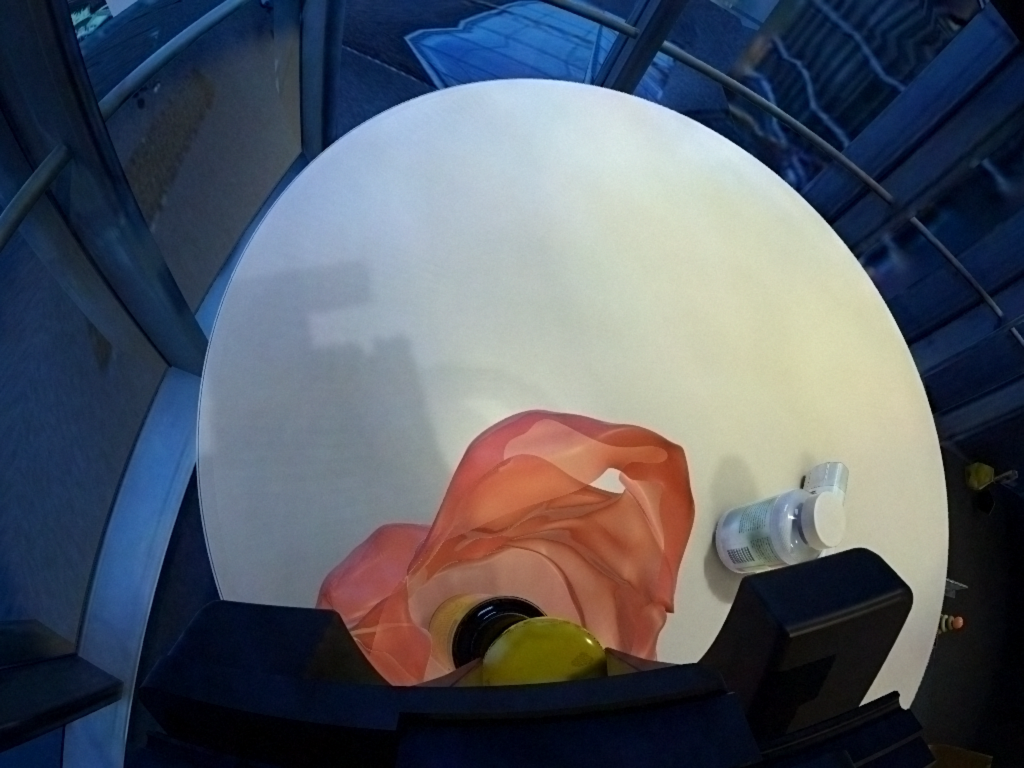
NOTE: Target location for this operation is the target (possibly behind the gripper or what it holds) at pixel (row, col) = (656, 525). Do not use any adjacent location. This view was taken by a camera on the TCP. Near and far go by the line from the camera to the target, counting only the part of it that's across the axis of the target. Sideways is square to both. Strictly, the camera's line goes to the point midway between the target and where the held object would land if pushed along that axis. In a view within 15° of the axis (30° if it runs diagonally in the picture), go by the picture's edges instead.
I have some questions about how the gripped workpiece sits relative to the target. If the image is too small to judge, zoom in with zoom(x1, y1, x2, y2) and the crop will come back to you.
zoom(380, 530, 610, 760)
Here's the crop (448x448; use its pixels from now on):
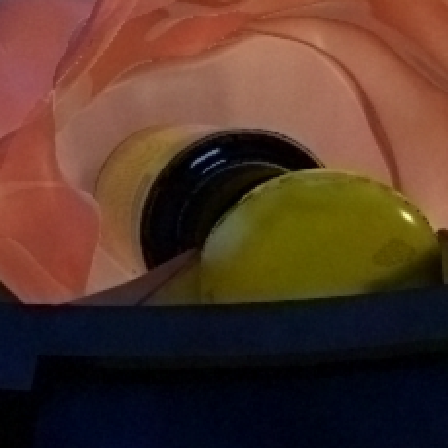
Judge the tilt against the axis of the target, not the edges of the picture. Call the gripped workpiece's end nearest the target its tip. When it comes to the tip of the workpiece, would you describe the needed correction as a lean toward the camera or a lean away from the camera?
Toward
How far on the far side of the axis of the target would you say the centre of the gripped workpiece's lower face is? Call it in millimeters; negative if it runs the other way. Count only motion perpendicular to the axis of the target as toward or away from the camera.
-5.5
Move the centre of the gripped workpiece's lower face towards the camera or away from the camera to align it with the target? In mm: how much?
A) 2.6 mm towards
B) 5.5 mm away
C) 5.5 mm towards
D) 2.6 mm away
B
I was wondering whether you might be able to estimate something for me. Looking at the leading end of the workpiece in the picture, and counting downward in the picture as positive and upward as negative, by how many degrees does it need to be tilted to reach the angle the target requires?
+10°
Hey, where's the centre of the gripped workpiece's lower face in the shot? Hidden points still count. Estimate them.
(321, 280)
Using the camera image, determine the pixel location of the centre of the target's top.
(283, 245)
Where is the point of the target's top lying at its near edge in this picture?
(216, 216)
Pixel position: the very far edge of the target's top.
(347, 271)
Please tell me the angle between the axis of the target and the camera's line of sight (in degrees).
21°
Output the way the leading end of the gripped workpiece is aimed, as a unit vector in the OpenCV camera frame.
[0.05, 0.37, 0.93]
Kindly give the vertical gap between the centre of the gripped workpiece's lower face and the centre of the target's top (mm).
37.7 mm
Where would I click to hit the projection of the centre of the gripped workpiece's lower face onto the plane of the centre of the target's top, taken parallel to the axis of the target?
(253, 250)
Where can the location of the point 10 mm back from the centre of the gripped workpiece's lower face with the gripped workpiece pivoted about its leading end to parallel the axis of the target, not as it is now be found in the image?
(344, 289)
